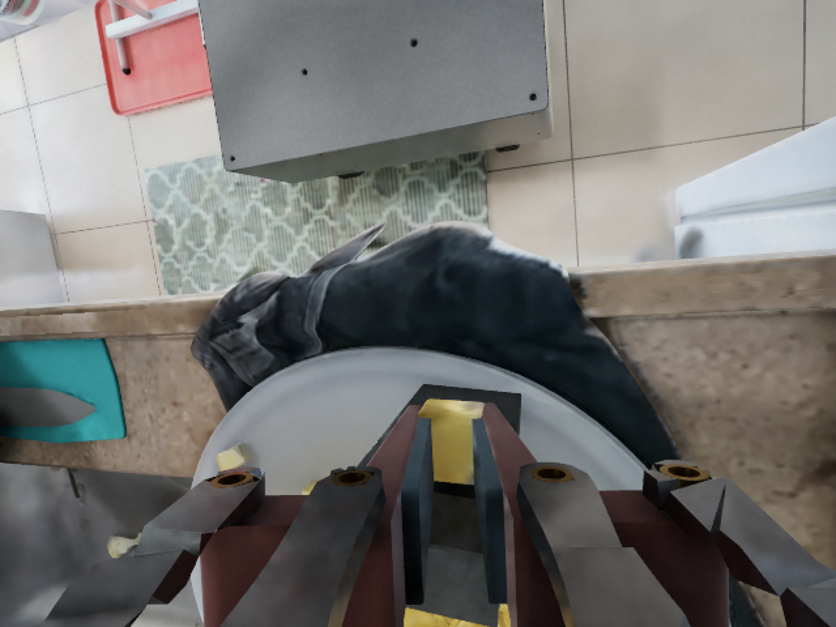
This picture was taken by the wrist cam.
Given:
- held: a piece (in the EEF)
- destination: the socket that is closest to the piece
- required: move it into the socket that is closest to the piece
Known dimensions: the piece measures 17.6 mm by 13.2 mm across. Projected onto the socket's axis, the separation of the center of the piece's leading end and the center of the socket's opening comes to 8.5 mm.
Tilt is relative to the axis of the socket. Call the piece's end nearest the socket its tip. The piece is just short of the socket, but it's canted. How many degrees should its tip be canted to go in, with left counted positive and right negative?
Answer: +1.8°

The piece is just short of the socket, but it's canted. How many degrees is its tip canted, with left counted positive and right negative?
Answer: -1.8°

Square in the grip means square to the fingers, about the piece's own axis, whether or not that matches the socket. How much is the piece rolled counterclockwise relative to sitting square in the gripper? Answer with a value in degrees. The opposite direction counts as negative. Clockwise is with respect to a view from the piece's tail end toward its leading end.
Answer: -9.6

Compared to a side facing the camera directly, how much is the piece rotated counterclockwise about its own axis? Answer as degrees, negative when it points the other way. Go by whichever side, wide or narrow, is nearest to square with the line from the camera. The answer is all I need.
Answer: -9.2

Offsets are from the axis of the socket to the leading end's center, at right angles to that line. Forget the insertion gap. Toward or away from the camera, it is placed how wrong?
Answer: Too much toward the camera

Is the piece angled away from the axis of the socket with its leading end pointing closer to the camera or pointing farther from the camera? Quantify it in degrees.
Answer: 1.5 degrees closer
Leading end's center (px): x=452, y=472
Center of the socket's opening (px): x=452, y=479
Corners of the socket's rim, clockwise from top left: x=425, y=461, x=490, y=470, x=484, y=500, x=411, y=488
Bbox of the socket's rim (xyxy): [411, 461, 490, 500]
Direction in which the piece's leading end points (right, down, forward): [0.02, 0.99, 0.14]
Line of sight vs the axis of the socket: 60.1 degrees
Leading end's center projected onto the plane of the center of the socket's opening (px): x=451, y=499
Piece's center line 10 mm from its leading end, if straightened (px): x=453, y=439
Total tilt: 2.4 degrees
